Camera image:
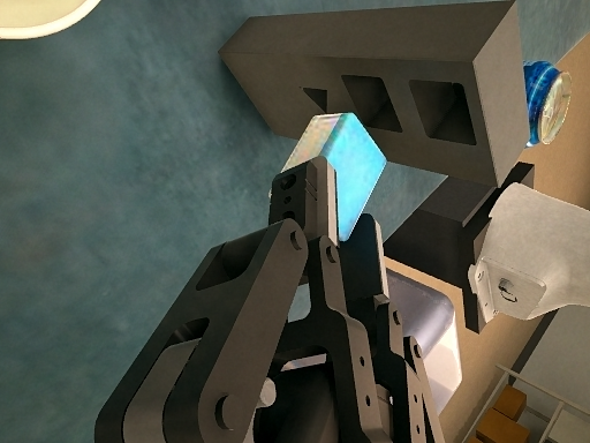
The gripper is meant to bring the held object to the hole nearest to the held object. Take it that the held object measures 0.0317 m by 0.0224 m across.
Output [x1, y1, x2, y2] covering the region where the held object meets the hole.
[300, 50, 460, 210]
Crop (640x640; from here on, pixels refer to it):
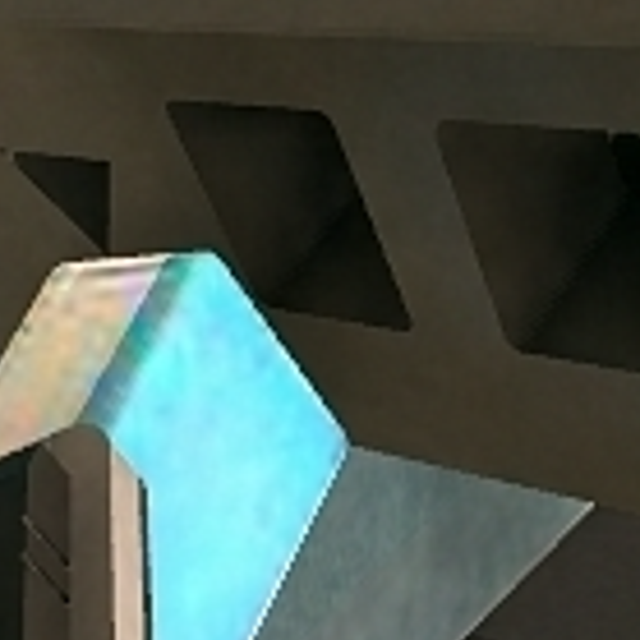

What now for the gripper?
Swing the held object's back end 8° left and 3° to the far side, pivoting on its leading end. Twist it 7° clockwise, as seen from its back end. Move the held object 1.5 mm left and 4.3 mm to the far side. Then push it straight in.
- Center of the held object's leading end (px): (208, 349)
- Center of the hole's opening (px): (290, 218)
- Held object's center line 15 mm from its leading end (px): (147, 460)
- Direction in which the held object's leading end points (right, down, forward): [0.46, -0.84, 0.28]
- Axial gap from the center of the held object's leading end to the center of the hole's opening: 21.4 mm
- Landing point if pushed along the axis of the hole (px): (314, 209)
